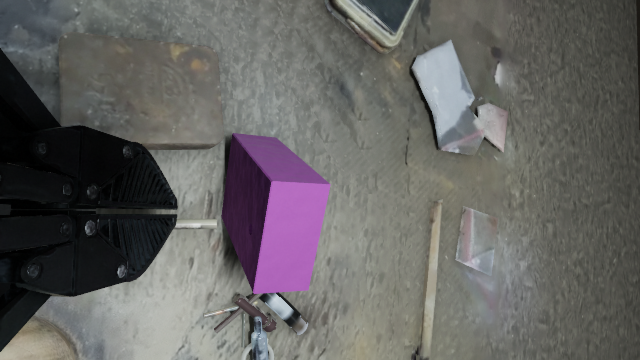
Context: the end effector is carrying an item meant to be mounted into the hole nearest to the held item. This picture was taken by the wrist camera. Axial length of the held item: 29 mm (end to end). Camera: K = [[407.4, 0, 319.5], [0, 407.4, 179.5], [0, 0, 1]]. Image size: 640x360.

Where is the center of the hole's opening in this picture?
[250, 229]

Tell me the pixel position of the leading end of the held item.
[216, 224]

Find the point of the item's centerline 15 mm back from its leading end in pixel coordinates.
[183, 224]

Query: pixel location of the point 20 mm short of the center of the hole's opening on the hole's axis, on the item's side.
[209, 228]

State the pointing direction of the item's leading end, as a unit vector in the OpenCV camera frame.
[0.97, 0.02, 0.24]

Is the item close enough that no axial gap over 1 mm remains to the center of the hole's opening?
no

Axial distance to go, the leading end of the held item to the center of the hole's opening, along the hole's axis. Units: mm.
16.6 mm

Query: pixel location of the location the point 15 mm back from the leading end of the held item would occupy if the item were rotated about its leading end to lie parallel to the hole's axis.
[184, 223]

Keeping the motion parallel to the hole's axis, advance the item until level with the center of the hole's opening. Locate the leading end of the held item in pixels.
[250, 224]

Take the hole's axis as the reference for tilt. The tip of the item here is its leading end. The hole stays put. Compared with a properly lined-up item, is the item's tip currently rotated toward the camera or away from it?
The tip is rotated 11° toward the camera.

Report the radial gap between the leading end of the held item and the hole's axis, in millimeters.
2.4 mm
